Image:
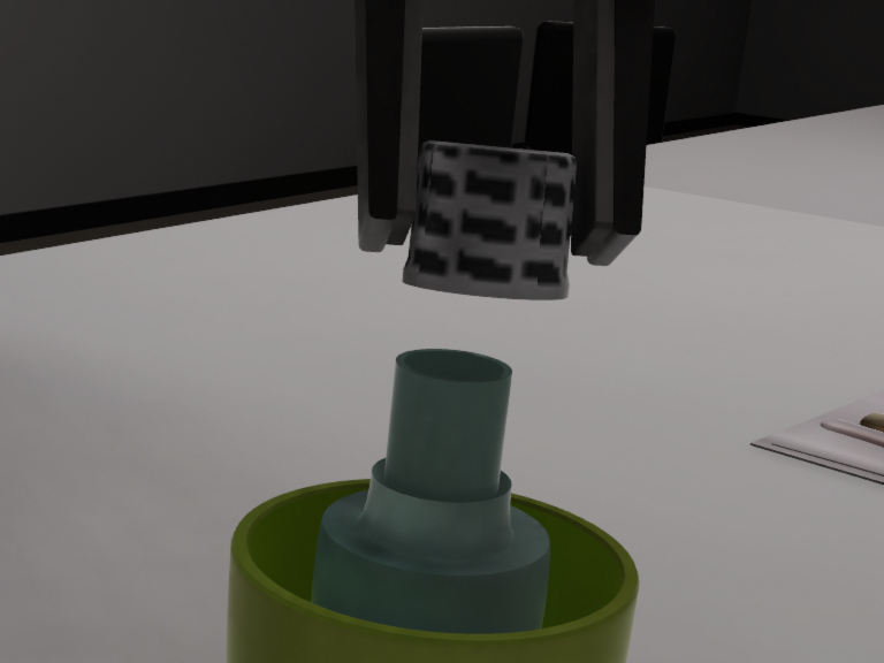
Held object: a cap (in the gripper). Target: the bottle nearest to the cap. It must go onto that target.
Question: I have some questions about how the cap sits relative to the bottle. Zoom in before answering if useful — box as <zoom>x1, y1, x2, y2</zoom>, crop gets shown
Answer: <zoom>230, 100, 620, 490</zoom>
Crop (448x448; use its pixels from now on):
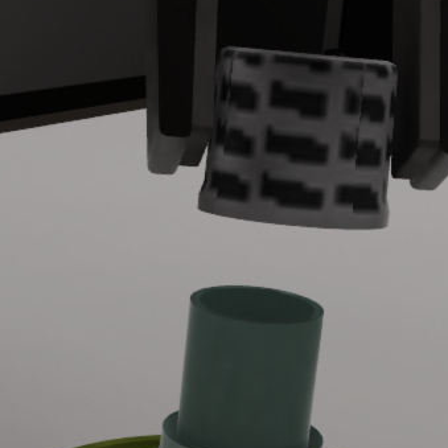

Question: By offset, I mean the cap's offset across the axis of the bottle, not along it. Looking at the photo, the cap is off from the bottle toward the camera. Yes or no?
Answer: Yes

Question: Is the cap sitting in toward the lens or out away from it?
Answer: in

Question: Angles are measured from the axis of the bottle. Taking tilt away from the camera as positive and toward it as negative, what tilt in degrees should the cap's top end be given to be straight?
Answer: -7°

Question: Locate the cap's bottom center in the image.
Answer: (292, 216)

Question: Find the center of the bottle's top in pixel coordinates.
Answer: (257, 303)

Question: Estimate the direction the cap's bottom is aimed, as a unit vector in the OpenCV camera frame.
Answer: [-0.09, 0.99, 0.13]

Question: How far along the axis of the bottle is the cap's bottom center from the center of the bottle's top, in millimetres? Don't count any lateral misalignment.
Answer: 15.0 mm

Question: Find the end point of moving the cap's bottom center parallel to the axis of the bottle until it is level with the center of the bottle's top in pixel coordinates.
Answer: (281, 317)
